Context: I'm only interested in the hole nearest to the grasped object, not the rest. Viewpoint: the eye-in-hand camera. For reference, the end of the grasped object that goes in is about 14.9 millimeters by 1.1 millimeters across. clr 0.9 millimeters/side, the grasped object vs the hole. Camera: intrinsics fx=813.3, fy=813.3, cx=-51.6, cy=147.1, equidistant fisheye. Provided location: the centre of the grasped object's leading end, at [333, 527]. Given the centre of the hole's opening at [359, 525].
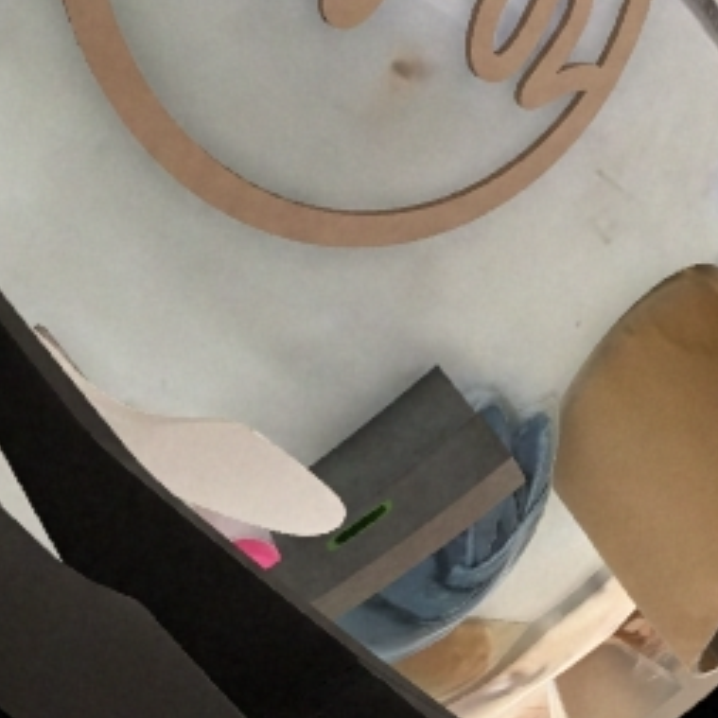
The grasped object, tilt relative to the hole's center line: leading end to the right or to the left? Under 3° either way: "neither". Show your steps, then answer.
Leading end at [333, 527]
50 mm back along its center line: [235, 477]
If it were straight, that would be at [236, 469]
The difference has a component of 2.5 px to the left
At about 5.35 px/mm, that's 2.5 / 5.35 = 0.5 mm
Its rear end leans asin(0.5 / 50) = 1° that way, so its leading end points to the right
Answer: neither
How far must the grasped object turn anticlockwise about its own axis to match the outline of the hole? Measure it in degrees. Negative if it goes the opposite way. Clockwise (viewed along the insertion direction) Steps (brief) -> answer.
Across its leading end, its midline runs from [321, 534] to [345, 520]
Matched to the hole, that would run from [321, 535] to [345, 518]
So it's rolled about 5° clockwise
Answer: 5
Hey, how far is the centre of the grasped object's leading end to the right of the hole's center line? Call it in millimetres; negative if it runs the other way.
2.8
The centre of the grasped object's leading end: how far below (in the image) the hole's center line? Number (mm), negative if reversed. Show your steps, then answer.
Leading end at [333, 527], hole at [359, 525]
Gap along the axis ≈ 34.4 mm
Pushed straight in, it lands at [377, 552]
Its miss has a component of 32.3 px toward the bottom of the picture
Scale that way ≈ 3.51 px/mm
Offset = 32.3 / 3.51 = 9.2 mm
Answer: 9.2
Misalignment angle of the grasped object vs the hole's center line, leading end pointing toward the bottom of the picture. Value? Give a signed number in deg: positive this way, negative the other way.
-1
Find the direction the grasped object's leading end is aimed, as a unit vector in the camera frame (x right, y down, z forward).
[0.70, 0.53, 0.49]
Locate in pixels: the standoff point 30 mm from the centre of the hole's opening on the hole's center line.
[320, 500]
